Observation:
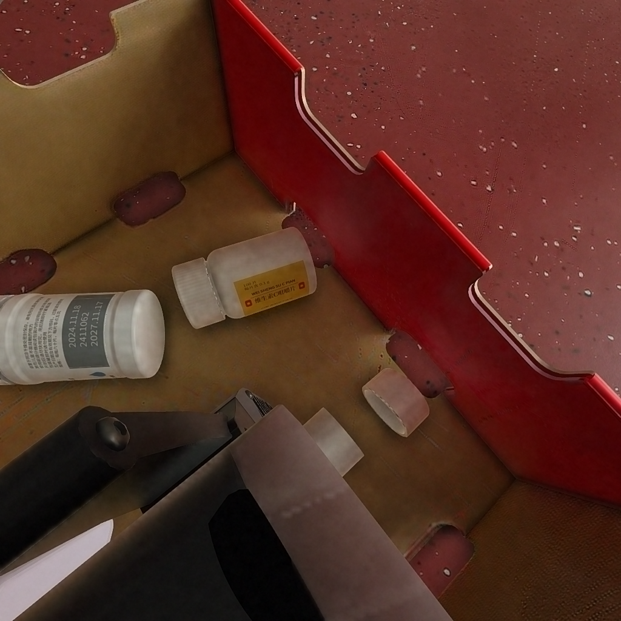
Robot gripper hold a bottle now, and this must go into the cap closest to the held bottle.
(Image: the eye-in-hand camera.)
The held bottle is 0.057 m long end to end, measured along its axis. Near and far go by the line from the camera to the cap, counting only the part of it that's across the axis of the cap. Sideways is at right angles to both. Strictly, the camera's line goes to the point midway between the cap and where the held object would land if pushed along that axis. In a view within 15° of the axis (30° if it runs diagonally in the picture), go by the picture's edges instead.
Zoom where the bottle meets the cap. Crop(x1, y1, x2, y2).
crop(280, 310, 430, 460)
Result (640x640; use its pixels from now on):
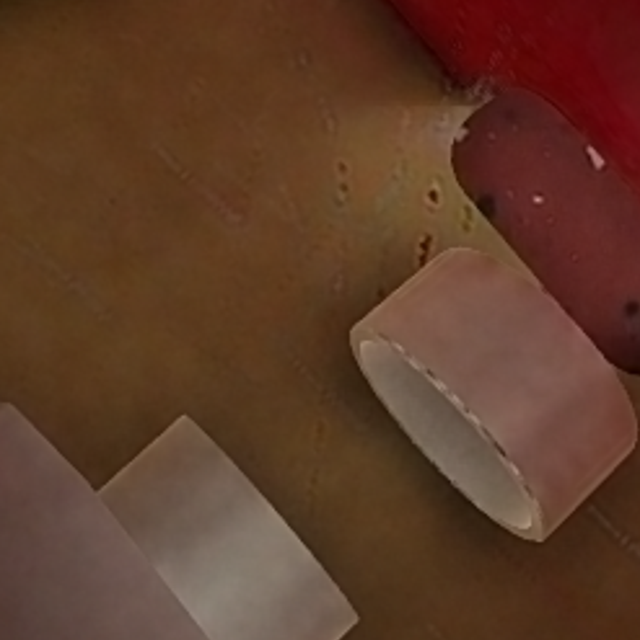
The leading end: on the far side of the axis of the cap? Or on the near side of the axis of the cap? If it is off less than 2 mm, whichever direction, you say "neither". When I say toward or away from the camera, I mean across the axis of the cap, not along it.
Near side
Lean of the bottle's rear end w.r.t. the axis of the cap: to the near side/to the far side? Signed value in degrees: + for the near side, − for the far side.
-2.9
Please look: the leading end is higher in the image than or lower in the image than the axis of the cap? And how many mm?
6 mm higher
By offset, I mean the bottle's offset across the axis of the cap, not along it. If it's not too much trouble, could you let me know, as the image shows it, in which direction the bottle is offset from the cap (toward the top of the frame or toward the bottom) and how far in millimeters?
Toward the top of the frame, 6 mm
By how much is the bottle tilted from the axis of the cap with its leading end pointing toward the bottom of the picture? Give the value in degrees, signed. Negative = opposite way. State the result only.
-0.8
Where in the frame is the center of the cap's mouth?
x=442, y=433
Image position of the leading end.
x=268, y=514
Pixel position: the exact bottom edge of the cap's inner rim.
x=528, y=528
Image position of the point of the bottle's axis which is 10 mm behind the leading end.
x=194, y=583
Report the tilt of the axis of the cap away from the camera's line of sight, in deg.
77.2
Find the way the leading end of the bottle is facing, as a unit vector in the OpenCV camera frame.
[0.76, -0.62, 0.20]
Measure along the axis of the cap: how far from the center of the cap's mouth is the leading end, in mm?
22 mm
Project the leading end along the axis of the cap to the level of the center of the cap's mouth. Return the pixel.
x=427, y=371
